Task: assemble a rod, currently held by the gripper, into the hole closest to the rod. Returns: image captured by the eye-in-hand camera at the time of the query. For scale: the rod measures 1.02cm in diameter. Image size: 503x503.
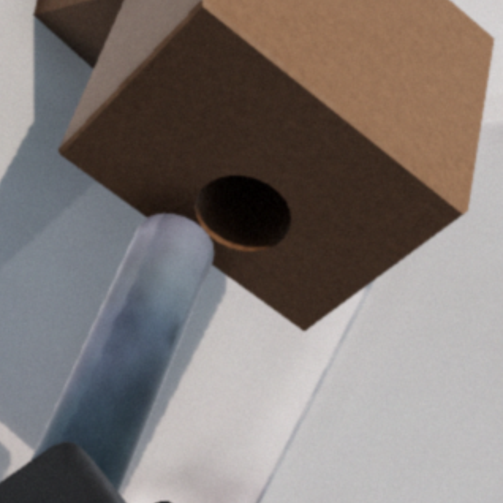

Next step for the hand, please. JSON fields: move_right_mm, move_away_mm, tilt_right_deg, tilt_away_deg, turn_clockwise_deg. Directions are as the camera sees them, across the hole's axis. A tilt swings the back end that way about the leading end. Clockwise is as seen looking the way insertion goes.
{"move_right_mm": 6.8, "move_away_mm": -5.4, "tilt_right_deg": 3, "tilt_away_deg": -2, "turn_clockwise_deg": 0}
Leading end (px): [177, 240]
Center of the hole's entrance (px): [243, 214]
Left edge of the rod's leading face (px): [138, 226]
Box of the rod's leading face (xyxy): [137, 208, 216, 270]
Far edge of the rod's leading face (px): [169, 267]
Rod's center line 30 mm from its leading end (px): [100, 417]
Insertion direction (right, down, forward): [0.21, -0.74, 0.64]
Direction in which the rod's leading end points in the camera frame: [0.28, -0.74, 0.61]
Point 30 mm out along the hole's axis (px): [190, 389]
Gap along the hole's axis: 2.4 mm
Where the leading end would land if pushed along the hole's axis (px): [181, 228]
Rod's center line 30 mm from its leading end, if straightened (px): [117, 416]
